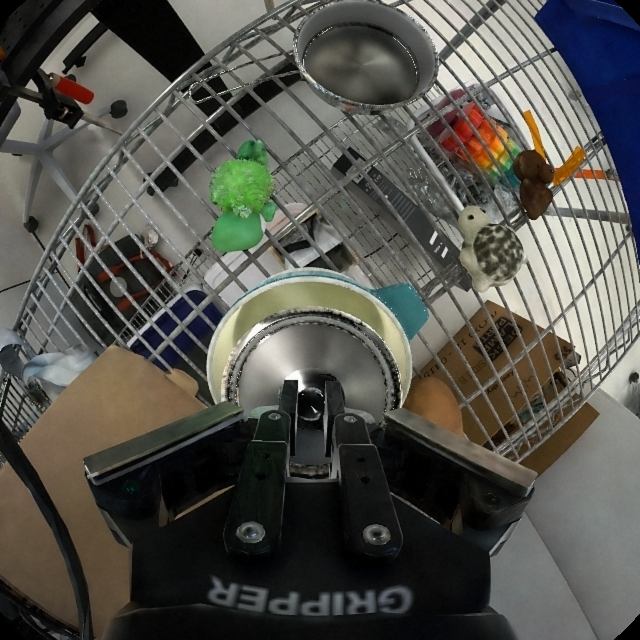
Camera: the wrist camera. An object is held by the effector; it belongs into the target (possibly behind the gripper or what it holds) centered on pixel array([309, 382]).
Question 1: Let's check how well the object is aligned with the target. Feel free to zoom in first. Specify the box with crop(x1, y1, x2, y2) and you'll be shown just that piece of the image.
crop(70, 190, 450, 570)
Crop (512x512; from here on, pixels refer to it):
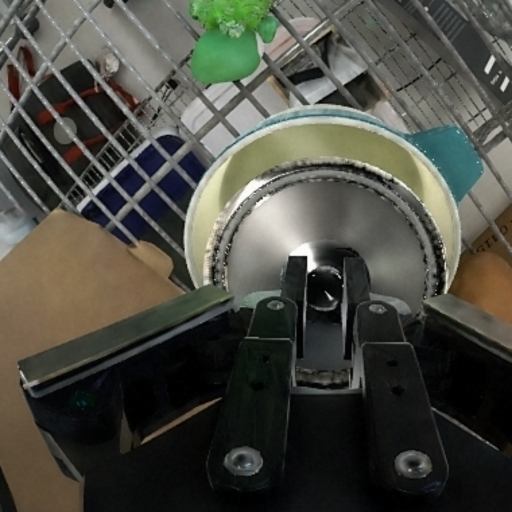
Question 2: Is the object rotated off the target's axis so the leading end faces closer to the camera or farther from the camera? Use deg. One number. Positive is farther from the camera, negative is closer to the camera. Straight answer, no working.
19.2
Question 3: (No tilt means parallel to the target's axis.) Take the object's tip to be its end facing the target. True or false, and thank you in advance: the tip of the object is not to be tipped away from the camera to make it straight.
True
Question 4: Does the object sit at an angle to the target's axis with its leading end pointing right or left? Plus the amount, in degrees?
Right, 1.7°
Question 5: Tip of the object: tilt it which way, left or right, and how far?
1.7° to the left
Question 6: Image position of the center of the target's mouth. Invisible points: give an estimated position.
(322, 259)
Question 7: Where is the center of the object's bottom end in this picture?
(325, 280)
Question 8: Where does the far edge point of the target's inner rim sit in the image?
(326, 358)
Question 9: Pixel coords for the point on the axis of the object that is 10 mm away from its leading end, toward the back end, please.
(324, 287)
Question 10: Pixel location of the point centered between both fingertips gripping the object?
(325, 280)
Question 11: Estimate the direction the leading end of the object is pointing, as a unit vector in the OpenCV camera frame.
[-0.01, 0.00, 1.00]
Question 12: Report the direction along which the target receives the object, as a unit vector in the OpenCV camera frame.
[-0.05, -0.33, 0.94]
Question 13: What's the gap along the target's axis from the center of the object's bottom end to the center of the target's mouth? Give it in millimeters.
16.2 mm
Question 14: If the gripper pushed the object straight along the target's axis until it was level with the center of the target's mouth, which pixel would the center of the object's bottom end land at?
(324, 260)
